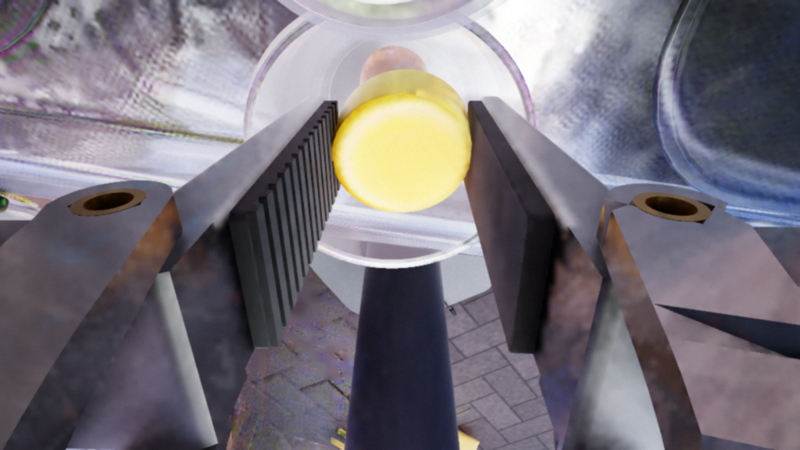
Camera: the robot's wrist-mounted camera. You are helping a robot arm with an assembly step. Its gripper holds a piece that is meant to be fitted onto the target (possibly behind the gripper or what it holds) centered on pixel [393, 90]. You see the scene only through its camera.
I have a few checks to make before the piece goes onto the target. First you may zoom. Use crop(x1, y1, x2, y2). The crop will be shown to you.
crop(300, 0, 510, 210)
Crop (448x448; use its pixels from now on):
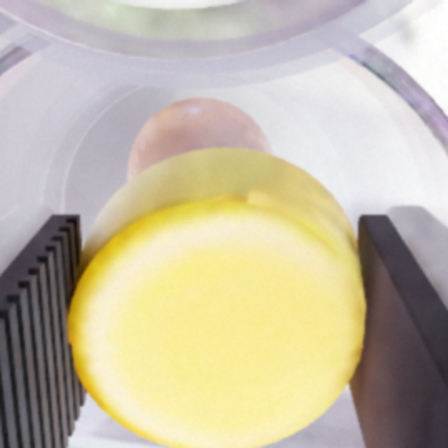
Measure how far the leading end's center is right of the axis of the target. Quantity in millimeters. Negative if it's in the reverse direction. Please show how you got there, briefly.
Leading end at x=218, y=277, target at x=199, y=193
Gap along the axis ≈ 45.0 mm
Pushed straight on, it lands at x=219, y=164
Its miss has a component of 18.3 px right
Scale that way ≈ 6.41 px/mm
Offset = 18.3 / 6.41 = 2.9 mm
So: 2.9
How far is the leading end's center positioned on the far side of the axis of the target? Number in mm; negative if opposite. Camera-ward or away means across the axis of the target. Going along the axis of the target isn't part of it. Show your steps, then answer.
Leading end at x=218, y=277, target at x=199, y=193
Gap along the axis ≈ 45.0 mm
Pushed straight on, it lands at x=219, y=164
Its miss has a component of 29.4 px toward the camera
Scale that way ≈ 6.43 px/mm
Offset = 29.4 / 6.43 = 4.6 mm
So: -4.6
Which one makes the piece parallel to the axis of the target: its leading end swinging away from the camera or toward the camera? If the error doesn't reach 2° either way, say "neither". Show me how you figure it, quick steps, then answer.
If it were straight, the piece would be seen about 22° from end-on
It's seen about 29° from end-on
Its tail end leans 29 - 22 = 7° away from the camera, so its leading end points toward the camera
So: away
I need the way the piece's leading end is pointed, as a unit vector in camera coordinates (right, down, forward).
[0.01, -0.66, 0.75]
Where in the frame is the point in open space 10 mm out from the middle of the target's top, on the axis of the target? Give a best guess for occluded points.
x=198, y=214
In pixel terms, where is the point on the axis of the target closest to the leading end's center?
x=193, y=312
